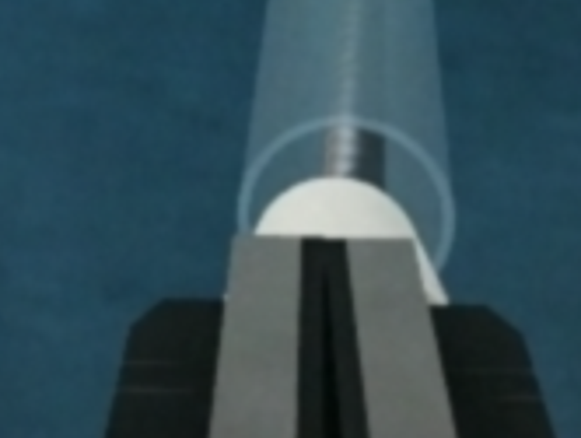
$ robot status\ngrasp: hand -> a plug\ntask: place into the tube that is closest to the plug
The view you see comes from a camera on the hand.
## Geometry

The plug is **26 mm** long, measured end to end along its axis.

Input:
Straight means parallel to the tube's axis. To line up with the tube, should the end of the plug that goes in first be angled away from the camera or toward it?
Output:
toward

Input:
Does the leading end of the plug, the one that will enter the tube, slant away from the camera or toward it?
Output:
away

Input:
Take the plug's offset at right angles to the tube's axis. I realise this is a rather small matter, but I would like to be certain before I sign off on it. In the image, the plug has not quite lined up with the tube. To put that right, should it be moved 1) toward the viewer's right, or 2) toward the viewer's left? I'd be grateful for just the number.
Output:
1

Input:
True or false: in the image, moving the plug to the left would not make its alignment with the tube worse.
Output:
False

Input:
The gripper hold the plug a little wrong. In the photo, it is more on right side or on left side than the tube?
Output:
Left side

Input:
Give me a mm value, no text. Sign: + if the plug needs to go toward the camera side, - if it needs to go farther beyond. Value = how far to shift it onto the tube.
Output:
-3.1
